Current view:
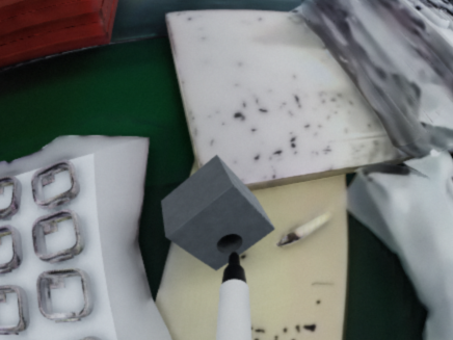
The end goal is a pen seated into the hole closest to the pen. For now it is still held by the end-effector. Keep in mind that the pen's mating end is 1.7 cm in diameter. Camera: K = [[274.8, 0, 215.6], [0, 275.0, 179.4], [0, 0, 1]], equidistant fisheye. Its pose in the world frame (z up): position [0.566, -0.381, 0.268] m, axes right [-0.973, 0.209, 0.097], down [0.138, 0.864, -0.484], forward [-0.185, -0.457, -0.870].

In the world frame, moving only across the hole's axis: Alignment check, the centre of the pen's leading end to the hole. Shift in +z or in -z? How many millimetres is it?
-z, 2 mm
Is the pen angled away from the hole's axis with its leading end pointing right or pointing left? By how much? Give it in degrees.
right, 13 degrees
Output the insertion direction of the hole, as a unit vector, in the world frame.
[0.00, -0.87, -0.49]
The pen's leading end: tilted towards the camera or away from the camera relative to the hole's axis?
away
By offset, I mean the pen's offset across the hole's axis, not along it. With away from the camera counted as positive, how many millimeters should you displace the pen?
2 mm
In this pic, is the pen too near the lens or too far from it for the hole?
Too near
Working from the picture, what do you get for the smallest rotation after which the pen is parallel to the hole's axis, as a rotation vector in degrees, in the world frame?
[-7, -8, 14]
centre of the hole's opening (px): (229, 243)
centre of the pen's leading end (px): (234, 252)
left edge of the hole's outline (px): (217, 248)
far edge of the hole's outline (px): (232, 252)
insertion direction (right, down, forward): [-0.23, -0.51, 0.83]
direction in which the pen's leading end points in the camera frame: [0.05, -0.43, 0.90]
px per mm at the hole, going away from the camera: 0.9
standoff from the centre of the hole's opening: 11 mm
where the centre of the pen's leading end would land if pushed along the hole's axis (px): (229, 242)
